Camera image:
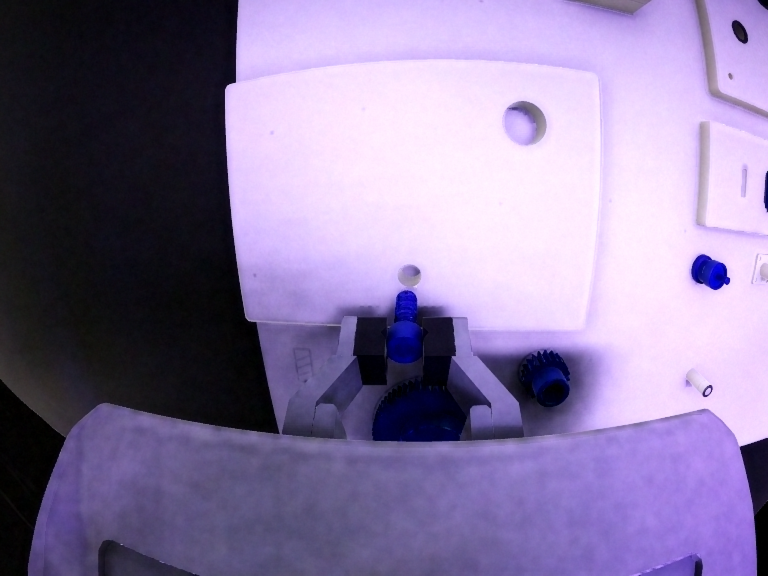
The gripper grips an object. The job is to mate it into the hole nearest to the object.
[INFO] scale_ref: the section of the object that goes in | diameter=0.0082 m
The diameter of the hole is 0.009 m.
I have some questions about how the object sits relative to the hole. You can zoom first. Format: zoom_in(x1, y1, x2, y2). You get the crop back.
zoom_in(350, 230, 470, 350)
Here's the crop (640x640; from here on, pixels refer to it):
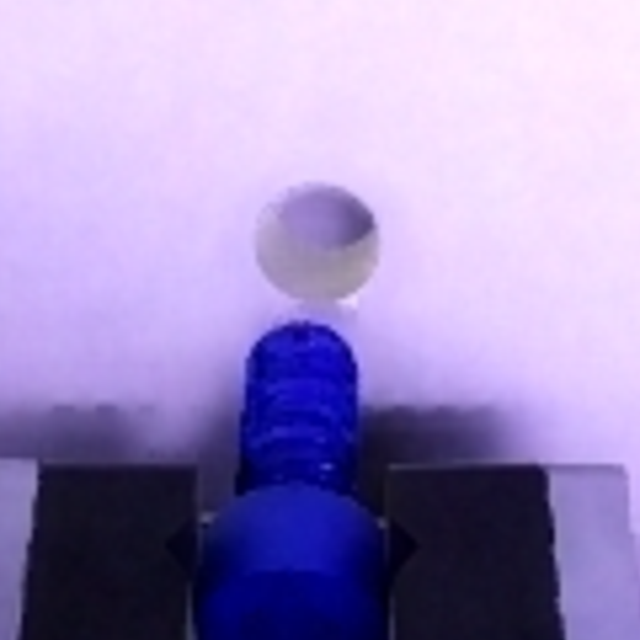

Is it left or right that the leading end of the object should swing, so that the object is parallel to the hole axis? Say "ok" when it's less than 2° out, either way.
Right

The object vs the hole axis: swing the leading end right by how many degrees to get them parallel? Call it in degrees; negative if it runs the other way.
6

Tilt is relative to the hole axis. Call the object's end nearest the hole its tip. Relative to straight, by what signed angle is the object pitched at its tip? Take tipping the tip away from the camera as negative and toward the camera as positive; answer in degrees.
+16°

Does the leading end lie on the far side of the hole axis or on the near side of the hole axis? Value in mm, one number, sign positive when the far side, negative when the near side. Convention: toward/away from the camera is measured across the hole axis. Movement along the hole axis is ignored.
8.7

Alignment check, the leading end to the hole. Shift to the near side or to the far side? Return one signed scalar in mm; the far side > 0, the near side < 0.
-8.7

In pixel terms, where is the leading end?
[303, 367]

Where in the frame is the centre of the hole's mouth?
[317, 244]

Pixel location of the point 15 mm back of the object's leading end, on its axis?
[298, 501]

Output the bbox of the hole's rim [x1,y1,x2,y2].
[256, 185, 378, 303]

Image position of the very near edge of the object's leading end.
[315, 322]

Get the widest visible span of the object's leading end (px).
113

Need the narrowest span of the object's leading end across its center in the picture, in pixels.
89

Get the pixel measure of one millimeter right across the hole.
13.7

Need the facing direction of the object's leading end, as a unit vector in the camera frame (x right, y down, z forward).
[0.07, -0.58, 0.81]

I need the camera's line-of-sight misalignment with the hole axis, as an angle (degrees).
17

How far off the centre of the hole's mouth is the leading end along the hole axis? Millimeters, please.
2.1 mm

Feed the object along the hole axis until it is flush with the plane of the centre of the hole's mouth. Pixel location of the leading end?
[305, 357]

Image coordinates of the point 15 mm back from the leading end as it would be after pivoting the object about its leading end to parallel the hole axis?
[285, 446]
